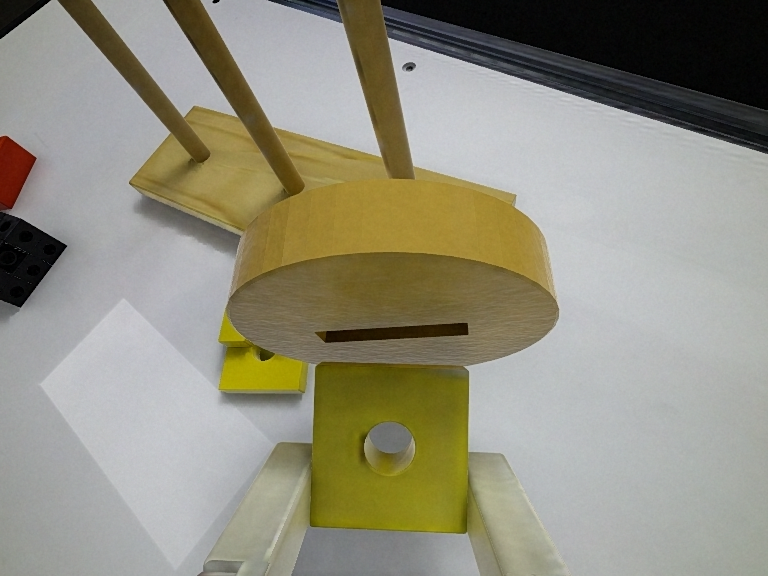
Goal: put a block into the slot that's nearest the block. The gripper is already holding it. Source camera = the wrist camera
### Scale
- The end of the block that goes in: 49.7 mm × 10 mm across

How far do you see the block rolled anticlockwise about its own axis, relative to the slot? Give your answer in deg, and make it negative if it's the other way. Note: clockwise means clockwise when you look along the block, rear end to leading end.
-10
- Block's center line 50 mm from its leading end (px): [388, 520]
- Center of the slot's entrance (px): [391, 333]
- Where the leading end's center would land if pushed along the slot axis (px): [392, 333]

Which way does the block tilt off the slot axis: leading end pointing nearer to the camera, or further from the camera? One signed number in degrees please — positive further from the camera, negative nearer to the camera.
-22

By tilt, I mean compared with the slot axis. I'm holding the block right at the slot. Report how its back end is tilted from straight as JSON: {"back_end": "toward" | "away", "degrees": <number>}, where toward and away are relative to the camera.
{"back_end": "away", "degrees": 22}
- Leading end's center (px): [391, 365]
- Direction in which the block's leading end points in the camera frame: [0.03, -1.00, 0.05]

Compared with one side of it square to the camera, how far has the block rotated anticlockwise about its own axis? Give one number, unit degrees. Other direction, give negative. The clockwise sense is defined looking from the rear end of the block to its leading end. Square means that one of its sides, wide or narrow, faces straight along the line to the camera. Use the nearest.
1

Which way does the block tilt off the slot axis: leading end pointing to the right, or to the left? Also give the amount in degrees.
Right, 1 deg
